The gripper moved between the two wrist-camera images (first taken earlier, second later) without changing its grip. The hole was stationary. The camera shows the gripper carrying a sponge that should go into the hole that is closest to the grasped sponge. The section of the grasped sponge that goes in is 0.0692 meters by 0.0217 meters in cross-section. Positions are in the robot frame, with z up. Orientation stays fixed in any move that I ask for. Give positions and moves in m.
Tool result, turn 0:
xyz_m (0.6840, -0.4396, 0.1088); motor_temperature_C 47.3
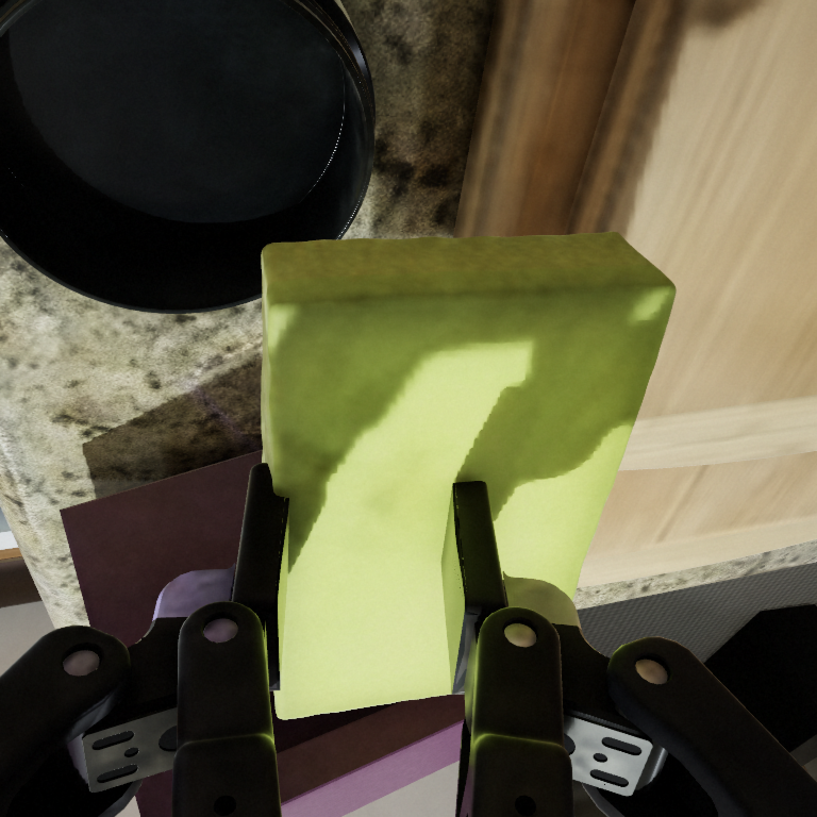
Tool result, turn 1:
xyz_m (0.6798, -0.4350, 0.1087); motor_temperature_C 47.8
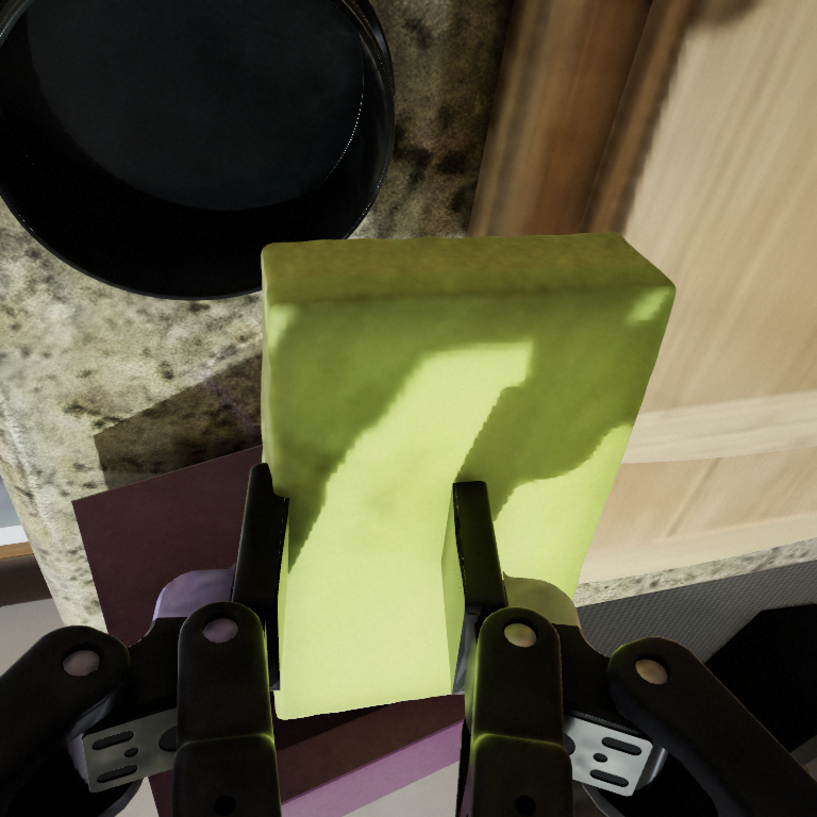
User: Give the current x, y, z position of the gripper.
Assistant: (0.6798, -0.4350, 0.1087)
